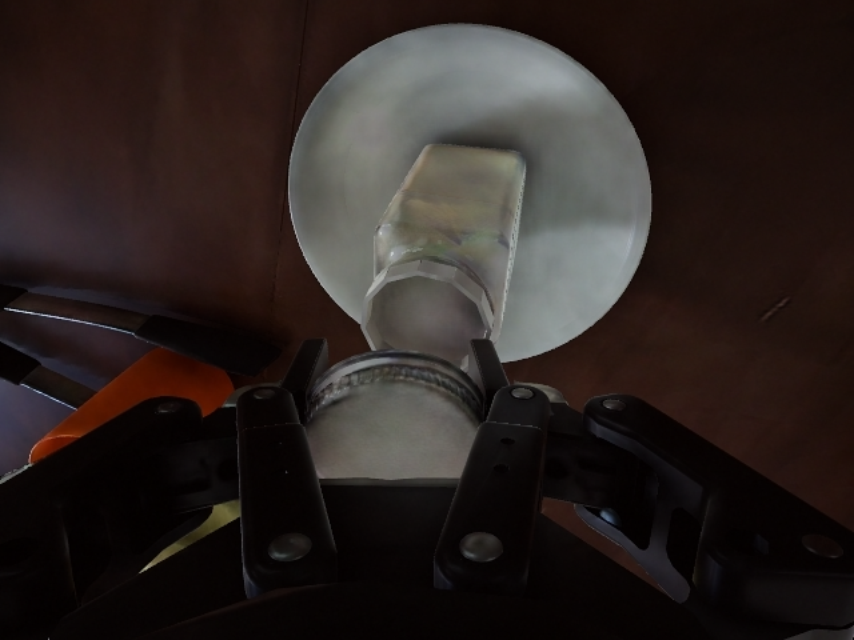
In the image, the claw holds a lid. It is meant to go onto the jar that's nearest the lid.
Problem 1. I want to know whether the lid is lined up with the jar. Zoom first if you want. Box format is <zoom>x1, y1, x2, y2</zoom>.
<zoom>120, 190, 510, 580</zoom>
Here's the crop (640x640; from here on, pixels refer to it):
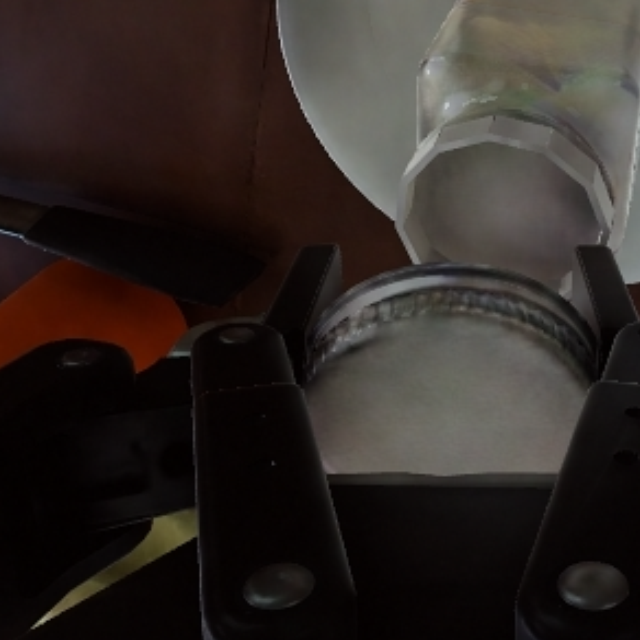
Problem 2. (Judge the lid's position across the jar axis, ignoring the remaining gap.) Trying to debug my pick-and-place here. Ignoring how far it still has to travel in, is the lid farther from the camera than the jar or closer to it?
Farther
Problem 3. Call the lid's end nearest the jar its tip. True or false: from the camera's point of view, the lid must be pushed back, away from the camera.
False
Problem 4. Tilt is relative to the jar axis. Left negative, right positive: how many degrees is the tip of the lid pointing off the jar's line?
-11°
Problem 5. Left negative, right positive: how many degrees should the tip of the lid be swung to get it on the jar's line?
11°
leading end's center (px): (453, 377)
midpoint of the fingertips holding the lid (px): (455, 290)
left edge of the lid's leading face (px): (303, 348)
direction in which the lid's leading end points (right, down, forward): [0.00, -0.57, 0.82]
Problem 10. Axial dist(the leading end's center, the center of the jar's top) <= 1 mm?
no
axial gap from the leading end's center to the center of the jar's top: 3.62 cm
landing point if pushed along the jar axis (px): (500, 236)
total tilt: 11°
